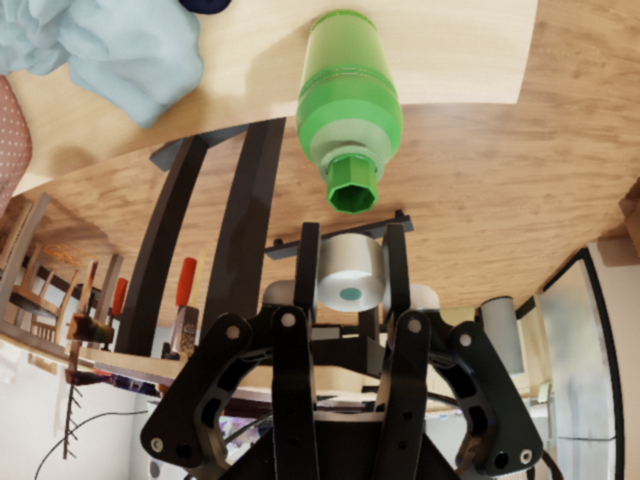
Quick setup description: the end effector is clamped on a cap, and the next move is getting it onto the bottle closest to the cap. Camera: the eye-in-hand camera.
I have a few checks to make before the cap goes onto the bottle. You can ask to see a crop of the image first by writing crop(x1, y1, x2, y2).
crop(270, 170, 440, 340)
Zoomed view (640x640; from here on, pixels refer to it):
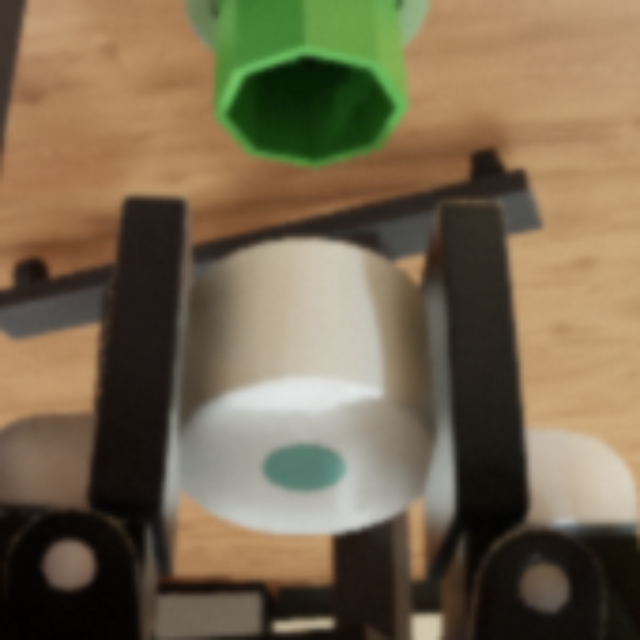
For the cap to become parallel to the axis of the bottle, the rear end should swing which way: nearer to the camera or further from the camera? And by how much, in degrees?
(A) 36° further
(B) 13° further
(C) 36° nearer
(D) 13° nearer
B
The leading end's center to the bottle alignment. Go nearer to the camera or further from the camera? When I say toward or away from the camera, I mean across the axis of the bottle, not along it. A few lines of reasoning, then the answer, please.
Leading end at (305, 324), bottle at (311, 110)
Gap along the axis ≈ 27.0 mm
Pushed straight on, it lands at (301, 142)
Its miss has a component of 31.3 px further from the camera
Scale that way ≈ 4.74 px/mm
Offset = 31.3 / 4.74 = 6.6 mm
Answer: Nearer
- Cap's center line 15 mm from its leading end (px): (304, 426)
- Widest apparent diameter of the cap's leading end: 250 px
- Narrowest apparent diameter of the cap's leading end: 165 px
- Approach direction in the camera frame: [0.04, -0.86, 0.51]
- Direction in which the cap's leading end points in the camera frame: [0.07, -0.72, 0.69]
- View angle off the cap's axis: 49°
